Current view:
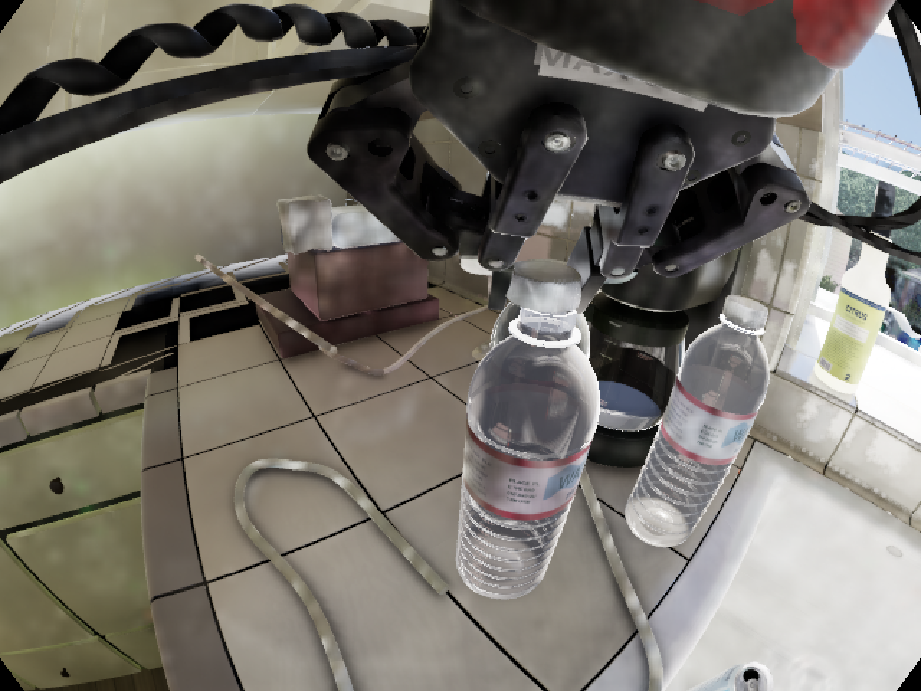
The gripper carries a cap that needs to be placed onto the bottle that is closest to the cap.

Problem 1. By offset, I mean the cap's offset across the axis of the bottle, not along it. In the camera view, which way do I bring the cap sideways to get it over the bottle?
To the right

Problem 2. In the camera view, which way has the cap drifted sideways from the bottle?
To the left

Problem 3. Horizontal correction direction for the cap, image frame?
right

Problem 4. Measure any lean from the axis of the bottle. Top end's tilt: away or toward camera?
toward

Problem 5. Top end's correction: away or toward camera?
away

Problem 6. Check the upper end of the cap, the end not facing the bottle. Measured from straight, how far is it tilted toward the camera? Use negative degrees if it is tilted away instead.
4°

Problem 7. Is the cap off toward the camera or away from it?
toward
